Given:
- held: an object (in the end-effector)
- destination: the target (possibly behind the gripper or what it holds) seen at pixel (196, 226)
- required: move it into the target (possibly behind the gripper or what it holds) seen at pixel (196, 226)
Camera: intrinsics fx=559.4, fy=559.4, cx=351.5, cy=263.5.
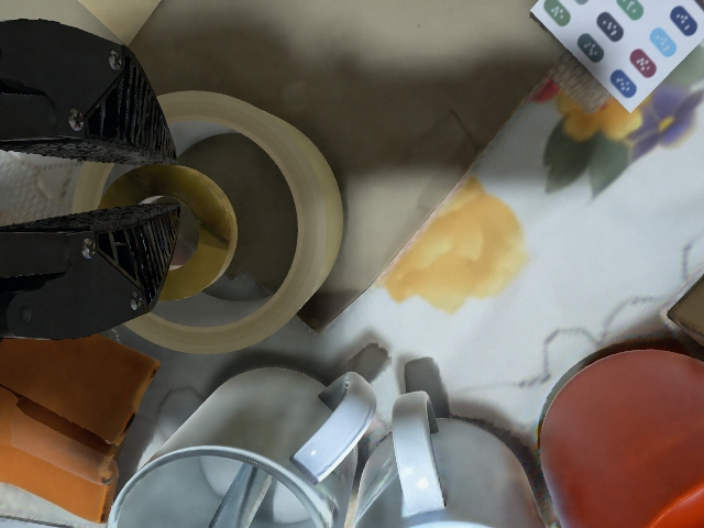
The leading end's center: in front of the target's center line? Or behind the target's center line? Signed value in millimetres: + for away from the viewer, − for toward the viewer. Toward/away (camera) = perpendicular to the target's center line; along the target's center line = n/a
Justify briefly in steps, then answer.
Leading end at [173, 230], target at [196, 226]
Gap along the axis ≈ 4.1 mm
Pushed straight in, it lands at [178, 229]
Its miss has a component of 18.2 px away from the viewer
Scale that way ≈ 2.59 px/mm
Offset = 18.2 / 2.59 = 7.0 mm
=> 7.0
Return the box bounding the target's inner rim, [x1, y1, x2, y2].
[98, 121, 297, 327]
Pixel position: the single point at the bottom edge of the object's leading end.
[188, 293]
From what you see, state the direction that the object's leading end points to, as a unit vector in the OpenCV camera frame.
[0.05, -0.15, 0.99]
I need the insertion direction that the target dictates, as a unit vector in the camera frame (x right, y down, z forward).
[0.11, -0.14, 0.98]
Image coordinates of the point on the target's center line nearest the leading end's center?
[192, 227]
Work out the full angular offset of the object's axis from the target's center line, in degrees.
4°
